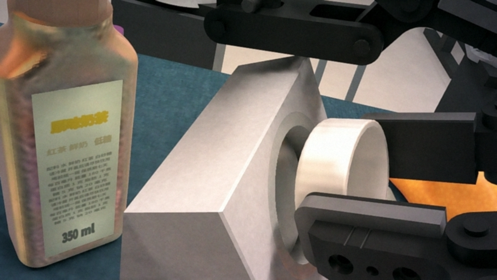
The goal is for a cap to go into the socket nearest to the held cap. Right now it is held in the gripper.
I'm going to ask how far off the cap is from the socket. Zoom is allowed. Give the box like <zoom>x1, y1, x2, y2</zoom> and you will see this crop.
<zoom>180, 20, 440, 280</zoom>
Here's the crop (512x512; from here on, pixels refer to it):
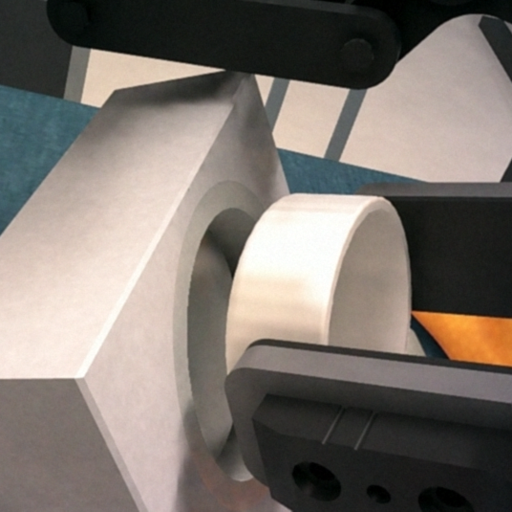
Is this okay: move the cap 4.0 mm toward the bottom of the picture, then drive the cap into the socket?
No. Tilt the cap's tail end 9° toward the top of the picture and 5° further from the camera, pivoting on its leading end. Then make that move, and slide it straight in.
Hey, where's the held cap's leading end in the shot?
(279, 316)
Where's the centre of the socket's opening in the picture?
(244, 341)
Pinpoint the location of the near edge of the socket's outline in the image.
(186, 345)
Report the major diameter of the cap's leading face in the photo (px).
248
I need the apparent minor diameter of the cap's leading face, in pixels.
101
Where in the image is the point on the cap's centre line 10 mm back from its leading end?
(337, 324)
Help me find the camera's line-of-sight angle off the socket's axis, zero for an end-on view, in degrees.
69
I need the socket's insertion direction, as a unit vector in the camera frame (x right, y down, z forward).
[-0.88, 0.08, 0.47]
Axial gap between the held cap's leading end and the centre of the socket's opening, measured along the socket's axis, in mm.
5.9 mm
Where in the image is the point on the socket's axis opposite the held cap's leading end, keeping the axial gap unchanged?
(278, 340)
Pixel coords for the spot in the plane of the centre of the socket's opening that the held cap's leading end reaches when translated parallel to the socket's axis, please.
(245, 317)
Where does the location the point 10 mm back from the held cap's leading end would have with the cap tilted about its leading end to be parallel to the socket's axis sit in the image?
(339, 314)
